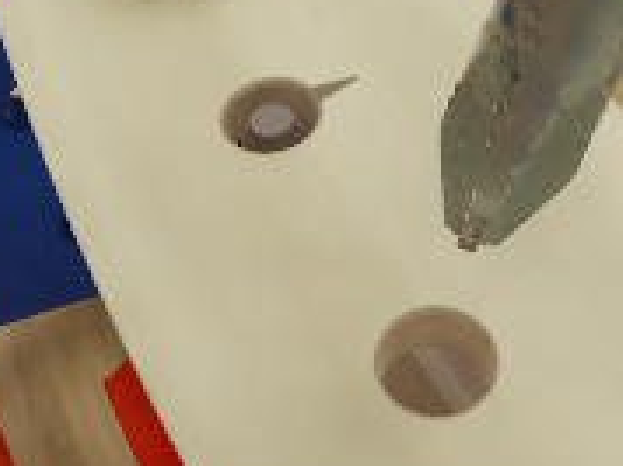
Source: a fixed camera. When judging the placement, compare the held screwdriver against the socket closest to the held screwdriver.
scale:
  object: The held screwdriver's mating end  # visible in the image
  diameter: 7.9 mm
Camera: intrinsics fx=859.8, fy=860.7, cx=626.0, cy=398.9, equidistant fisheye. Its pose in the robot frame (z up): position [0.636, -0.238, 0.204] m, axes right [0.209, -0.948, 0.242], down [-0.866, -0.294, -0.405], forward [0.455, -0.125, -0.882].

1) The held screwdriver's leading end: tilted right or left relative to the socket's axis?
Left
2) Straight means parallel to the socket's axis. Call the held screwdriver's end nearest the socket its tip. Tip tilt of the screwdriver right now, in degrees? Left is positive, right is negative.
+9°
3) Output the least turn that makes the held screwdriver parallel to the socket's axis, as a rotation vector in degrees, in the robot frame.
[-8, -5, 0]
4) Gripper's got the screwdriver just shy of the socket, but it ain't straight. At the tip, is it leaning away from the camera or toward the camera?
Toward
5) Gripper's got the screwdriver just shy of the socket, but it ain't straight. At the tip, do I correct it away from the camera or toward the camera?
Away
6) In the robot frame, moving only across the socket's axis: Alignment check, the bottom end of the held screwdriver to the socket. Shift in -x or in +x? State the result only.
-x
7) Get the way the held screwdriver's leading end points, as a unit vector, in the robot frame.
[-0.09, 0.14, -0.99]
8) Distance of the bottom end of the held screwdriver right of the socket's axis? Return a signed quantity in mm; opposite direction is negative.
1.7
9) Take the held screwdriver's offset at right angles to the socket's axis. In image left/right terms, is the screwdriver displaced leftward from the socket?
No
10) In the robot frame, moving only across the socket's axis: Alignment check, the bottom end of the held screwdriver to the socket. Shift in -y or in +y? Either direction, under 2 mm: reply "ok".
ok
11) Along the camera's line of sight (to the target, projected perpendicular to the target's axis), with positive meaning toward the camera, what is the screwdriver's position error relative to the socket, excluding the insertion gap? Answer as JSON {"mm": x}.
{"mm": -3.2}
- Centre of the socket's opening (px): (437, 360)
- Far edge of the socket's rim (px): (443, 310)
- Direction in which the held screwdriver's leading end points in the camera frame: [-0.39, 0.44, 0.81]
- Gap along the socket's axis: 19.1 mm
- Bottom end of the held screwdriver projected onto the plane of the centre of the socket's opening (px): (456, 335)
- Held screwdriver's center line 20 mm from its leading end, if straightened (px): (500, 69)
